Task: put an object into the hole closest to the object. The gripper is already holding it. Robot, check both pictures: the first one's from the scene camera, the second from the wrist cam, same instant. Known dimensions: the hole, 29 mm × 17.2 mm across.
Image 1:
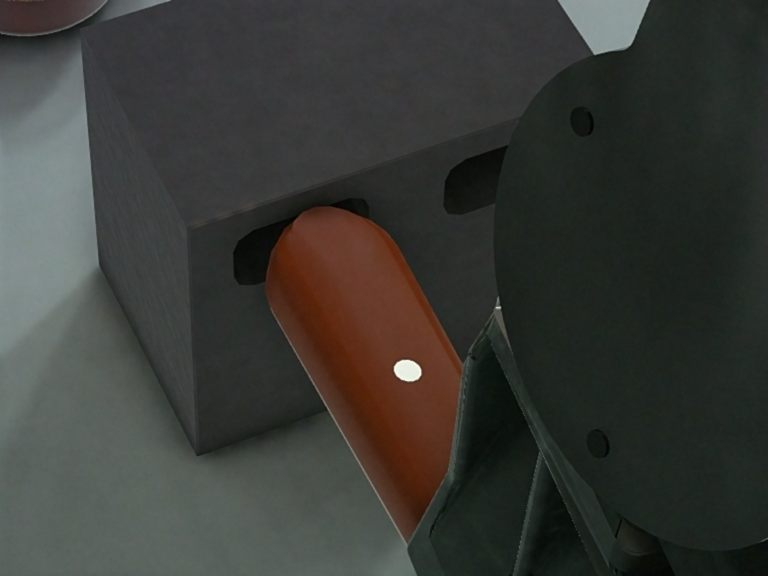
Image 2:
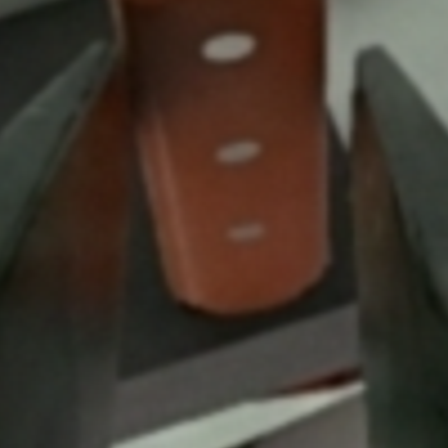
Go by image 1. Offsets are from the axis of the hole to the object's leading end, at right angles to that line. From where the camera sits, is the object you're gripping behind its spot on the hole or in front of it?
In front

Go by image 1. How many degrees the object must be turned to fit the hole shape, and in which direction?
9° counterclockwise

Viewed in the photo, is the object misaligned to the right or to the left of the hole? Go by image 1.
Right

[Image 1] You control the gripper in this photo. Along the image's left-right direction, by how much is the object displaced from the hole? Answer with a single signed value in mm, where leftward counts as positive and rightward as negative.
-2.2 mm

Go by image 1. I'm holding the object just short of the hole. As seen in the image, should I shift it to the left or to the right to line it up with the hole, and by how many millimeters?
To the left, 2.2 mm
